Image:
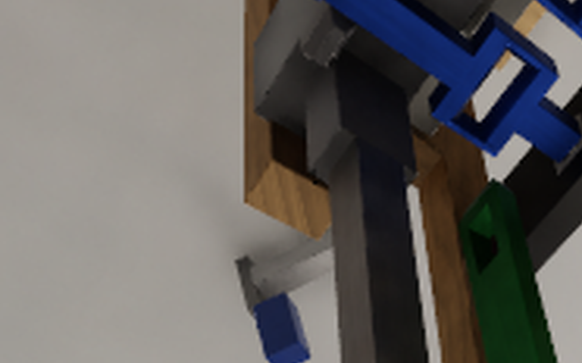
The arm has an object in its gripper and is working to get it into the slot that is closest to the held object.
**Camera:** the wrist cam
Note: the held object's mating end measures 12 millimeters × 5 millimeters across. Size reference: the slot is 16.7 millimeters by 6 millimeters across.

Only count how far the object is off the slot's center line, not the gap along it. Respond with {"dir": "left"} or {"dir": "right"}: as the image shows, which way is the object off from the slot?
{"dir": "left"}

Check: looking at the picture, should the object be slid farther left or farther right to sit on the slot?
Farther right

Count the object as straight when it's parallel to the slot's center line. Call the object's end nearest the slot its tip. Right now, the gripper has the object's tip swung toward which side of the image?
Left

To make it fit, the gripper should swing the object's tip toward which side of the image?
Right

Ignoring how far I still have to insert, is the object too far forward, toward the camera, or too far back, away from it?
It's too far back.

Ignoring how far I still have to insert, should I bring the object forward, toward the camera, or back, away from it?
I should bring it forward.

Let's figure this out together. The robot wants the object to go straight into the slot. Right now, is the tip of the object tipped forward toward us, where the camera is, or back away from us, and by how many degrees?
Forward toward us, 3 degrees.

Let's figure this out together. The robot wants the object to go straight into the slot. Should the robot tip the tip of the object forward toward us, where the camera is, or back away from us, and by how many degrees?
Back away from us, 3 degrees.
